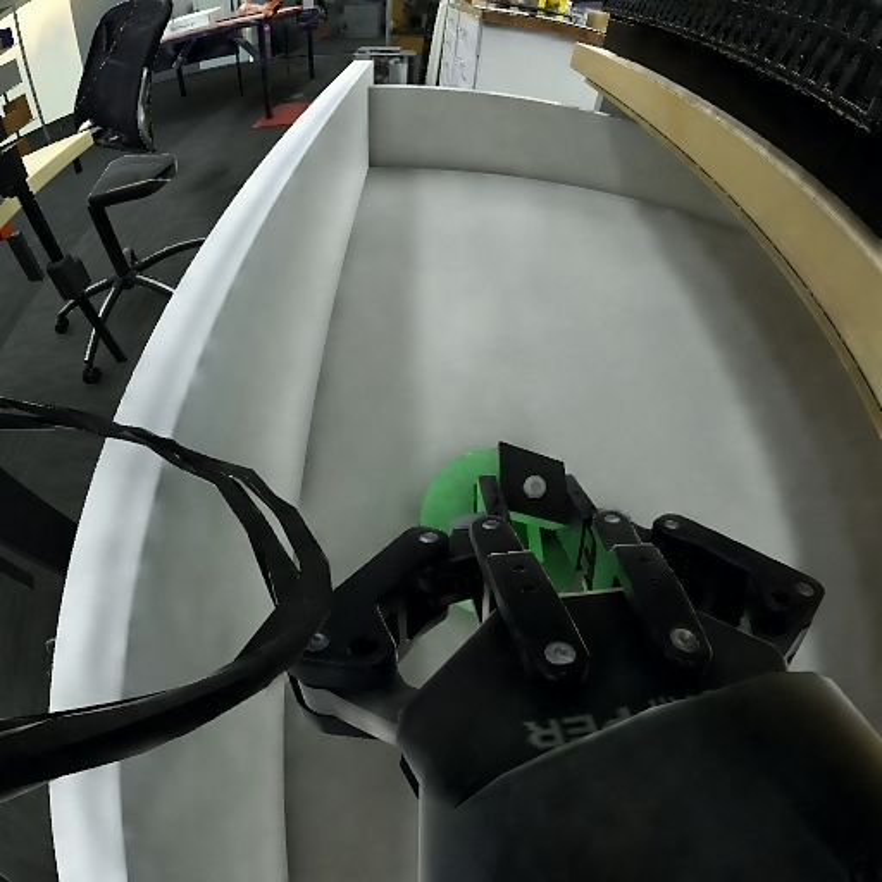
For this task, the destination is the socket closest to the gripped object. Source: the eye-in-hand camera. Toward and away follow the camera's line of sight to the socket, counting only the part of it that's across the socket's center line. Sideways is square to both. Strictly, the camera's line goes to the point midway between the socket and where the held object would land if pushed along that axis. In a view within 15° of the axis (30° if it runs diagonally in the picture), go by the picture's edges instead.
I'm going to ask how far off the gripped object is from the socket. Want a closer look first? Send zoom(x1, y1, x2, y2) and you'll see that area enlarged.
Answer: zoom(410, 390, 610, 590)
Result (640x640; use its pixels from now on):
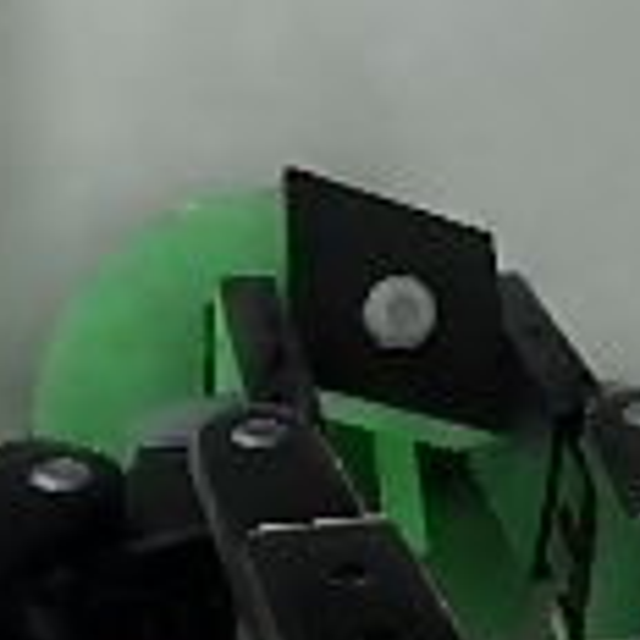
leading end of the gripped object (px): (359, 332)
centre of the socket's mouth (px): (313, 426)
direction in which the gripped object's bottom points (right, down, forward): [0.00, 0.26, 0.97]
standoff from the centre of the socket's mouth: 4.9 mm
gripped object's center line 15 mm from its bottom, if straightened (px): (389, 280)
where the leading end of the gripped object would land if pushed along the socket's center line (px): (350, 347)
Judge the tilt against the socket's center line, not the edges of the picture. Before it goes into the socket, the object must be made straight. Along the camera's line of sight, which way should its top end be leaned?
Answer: Away from the camera
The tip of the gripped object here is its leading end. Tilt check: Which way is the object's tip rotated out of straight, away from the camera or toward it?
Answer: The tip is rotated 16° away from the camera.
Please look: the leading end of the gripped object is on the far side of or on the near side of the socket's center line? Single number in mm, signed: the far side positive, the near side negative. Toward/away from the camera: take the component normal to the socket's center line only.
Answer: 12.5
